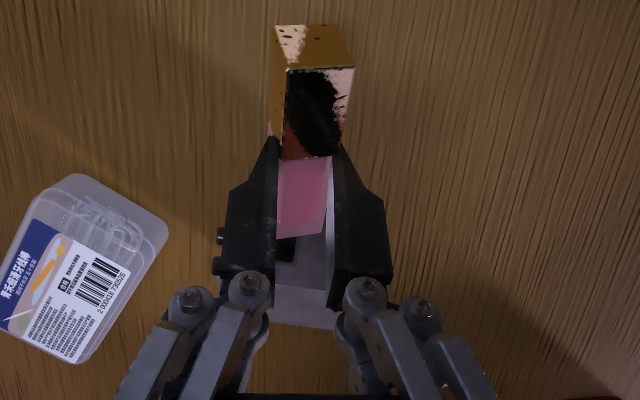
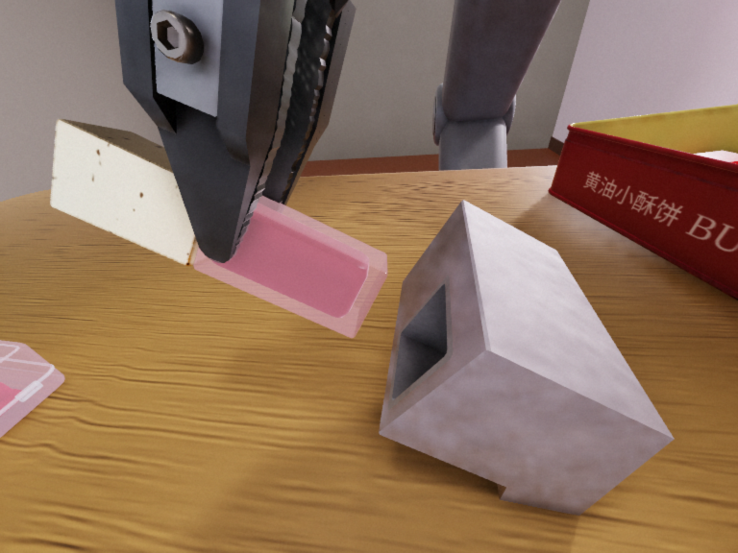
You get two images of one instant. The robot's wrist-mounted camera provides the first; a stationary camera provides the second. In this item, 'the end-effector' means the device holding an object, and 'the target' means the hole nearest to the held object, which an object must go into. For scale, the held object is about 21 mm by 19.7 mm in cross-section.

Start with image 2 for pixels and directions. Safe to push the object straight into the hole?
No. Turn the object 20.0 degrees clockwise, as seen from its tail end. Shift the object 6.2 mm toward the bottom of the picture and 6.9 mm nearer to the camera. Then push it straight in.

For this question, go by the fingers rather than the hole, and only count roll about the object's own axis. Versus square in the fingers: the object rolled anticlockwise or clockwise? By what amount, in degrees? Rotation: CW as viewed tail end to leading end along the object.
anticlockwise, 13.2 degrees
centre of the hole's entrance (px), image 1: (269, 233)
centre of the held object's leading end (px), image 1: (292, 216)
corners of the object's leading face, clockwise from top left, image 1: (264, 199), (309, 193), (321, 233), (274, 240)
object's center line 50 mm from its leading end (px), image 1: (303, 127)
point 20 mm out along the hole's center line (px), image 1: (270, 207)
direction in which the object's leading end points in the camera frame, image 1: [-0.12, 0.61, 0.78]
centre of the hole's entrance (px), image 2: (418, 340)
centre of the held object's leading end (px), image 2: (372, 294)
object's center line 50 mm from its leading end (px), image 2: (205, 217)
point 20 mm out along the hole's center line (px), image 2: (351, 309)
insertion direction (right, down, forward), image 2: [0.89, 0.43, 0.12]
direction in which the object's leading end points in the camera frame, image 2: [0.90, 0.42, 0.10]
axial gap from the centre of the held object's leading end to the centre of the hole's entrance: 15.7 mm
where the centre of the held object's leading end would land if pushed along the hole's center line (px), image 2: (419, 316)
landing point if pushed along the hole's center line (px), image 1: (290, 236)

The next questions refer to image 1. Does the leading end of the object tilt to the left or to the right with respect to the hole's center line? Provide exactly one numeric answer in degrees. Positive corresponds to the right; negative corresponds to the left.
-0.5

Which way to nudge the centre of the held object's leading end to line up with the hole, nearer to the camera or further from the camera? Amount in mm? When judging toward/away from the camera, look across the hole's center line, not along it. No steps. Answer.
further, 0.5 mm

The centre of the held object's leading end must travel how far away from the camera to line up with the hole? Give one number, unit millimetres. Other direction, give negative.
0.5
